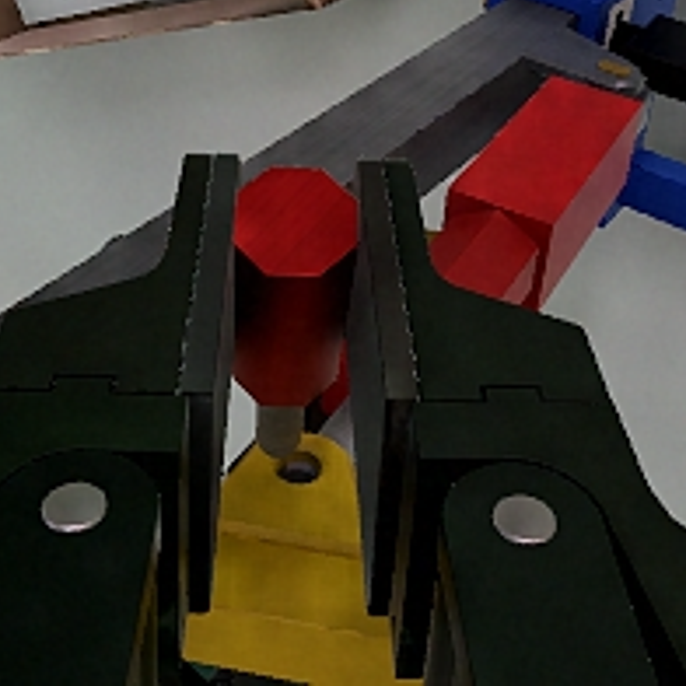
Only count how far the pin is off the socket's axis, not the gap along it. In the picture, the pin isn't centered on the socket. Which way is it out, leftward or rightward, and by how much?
Leftward, 3.1 mm
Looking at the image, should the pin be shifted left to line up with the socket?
No
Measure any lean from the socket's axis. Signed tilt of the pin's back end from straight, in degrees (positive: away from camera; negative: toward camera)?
-25°
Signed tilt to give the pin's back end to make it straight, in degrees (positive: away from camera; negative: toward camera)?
+25°
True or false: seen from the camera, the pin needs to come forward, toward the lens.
False
